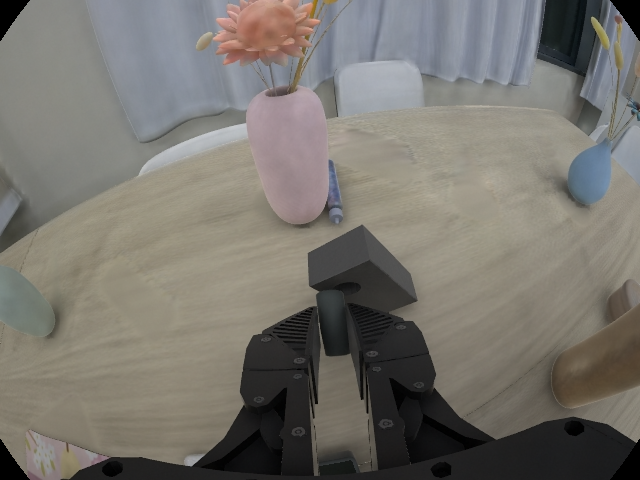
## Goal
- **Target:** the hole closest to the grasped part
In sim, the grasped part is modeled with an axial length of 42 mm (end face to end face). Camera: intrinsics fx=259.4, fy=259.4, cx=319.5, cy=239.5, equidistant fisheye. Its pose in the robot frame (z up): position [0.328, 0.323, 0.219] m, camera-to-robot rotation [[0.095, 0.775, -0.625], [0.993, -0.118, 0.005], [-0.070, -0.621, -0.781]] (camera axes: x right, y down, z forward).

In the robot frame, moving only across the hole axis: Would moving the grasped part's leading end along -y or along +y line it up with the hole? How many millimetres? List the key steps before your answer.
Move right ≈ 11.8 mm, along [0.04, 1.00, 0.04]
Move farther from the camera ≈ 3.3 mm, along [0.00, 0.04, -1.00]
y: 11.8 × 1.0 + 3.3 × 0.04 = 11.9 mm
Answer: +y, 11.9 mm

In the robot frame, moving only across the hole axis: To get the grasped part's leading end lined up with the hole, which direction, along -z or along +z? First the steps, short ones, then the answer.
Move right ≈ 11.8 mm, along [0.04, 1.00, 0.04]
Move farther from the camera ≈ 3.3 mm, along [0.00, 0.04, -1.00]
z: 11.8 × 0.04 + 3.3 × -1.0 = -2.8 mm
Answer: -z

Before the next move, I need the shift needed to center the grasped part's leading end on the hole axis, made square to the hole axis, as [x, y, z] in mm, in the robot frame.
[0.4, 11.9, -2.9]

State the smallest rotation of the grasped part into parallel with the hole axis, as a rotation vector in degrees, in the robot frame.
[0, -11, 0]

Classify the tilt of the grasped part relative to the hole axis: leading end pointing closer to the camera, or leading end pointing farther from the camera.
Closer

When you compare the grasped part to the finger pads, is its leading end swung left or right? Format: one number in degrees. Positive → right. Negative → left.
0

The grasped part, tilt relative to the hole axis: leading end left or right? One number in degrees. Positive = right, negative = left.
0

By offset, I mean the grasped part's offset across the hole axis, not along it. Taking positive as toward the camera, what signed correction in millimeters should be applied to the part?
-3.3 mm

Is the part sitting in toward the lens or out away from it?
in

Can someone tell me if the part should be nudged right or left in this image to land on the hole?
It should be nudged right.

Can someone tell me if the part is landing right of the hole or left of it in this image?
It's landing left of it.

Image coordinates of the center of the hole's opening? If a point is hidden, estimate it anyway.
(346, 289)

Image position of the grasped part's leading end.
(329, 293)

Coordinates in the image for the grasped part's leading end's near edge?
(328, 289)

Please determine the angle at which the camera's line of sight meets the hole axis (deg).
63°

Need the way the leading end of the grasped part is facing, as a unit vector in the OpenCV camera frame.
[-0.07, -0.88, 0.46]

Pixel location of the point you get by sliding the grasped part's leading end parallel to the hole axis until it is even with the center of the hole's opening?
(329, 288)

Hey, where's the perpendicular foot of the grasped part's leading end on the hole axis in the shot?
(347, 293)
